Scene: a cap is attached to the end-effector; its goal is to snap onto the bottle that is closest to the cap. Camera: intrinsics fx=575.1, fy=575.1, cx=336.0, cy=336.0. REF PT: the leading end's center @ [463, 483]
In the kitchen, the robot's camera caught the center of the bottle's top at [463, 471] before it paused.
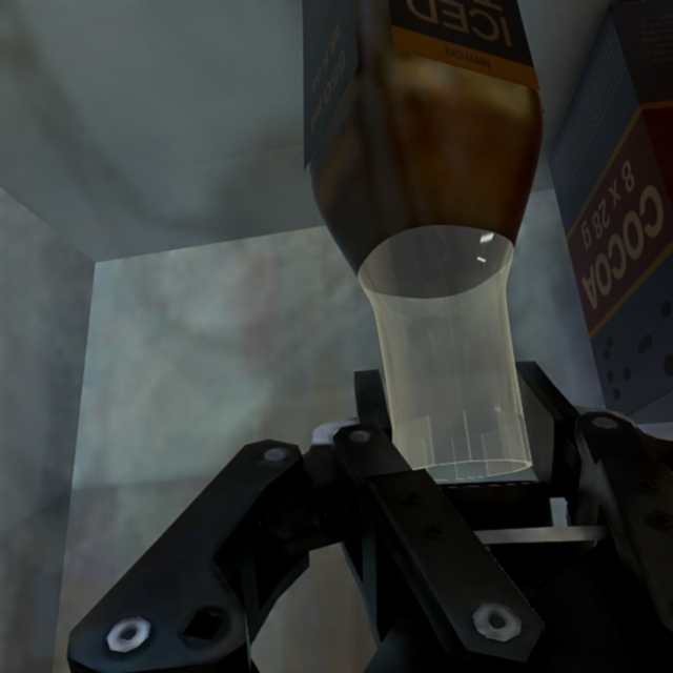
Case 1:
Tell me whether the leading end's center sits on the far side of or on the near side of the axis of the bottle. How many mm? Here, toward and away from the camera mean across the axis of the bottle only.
Hard to tell from this view: probably between 5.0 mm to the near side and 5.0 mm to the far side. A closer look or another angle would help.
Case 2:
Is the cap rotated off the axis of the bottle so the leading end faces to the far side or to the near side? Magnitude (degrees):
near side, 8°
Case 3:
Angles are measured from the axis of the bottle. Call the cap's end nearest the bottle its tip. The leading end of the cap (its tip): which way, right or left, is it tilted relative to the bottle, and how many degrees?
Right, 2°
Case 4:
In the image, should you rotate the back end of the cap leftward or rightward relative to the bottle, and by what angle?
Rightward, 2°
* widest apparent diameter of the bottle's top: 137 px
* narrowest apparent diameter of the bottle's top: 17 px
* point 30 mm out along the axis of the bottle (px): [480, 596]
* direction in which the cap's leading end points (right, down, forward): [-0.05, -0.97, 0.23]
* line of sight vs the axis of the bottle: 83°
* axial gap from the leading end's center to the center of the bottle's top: 3.4 mm
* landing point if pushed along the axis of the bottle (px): [461, 470]
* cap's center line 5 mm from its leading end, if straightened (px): [466, 504]
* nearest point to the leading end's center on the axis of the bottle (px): [465, 484]
